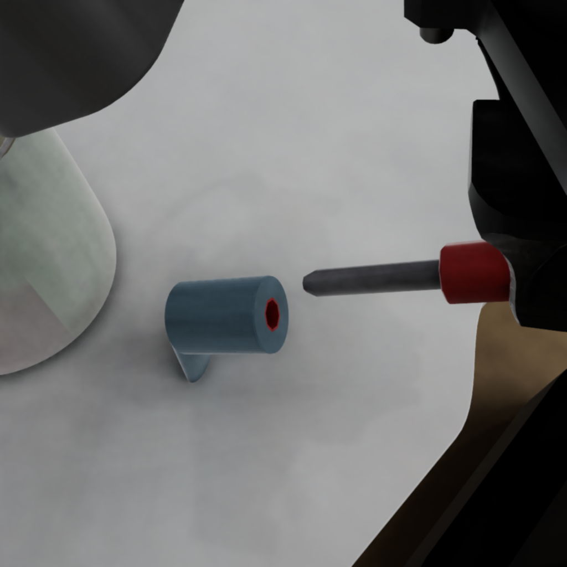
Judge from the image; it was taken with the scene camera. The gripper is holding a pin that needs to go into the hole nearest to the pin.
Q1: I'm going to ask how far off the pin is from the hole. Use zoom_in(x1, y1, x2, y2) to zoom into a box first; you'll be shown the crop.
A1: zoom_in(200, 210, 400, 410)
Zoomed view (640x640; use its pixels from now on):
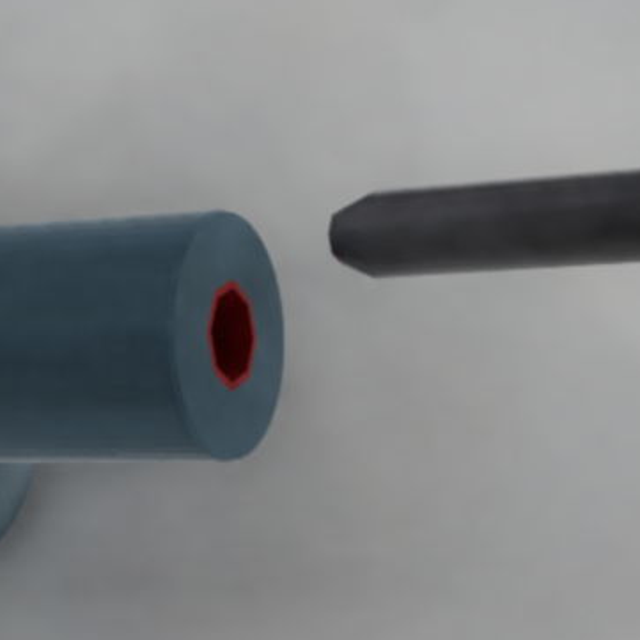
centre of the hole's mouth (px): (232, 335)
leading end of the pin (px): (338, 237)
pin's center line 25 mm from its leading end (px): (583, 219)
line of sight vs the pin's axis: 65°
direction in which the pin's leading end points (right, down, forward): [-0.88, 0.07, 0.46]
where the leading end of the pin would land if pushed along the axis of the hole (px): (234, 243)
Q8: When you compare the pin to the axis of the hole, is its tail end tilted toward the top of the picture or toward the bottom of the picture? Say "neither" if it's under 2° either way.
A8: neither
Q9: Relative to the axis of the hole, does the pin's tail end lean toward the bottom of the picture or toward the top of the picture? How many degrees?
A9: up, 1°
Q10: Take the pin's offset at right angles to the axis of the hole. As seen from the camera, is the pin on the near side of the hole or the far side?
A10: far
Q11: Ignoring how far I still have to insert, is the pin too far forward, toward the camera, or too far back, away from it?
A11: It's too far back.
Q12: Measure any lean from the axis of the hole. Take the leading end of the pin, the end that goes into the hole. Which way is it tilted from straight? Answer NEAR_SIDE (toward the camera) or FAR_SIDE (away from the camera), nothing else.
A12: FAR_SIDE
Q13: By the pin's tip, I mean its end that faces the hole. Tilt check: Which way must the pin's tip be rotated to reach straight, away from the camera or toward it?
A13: The tip must be rotated 3° toward the camera.
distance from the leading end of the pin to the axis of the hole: 9 mm
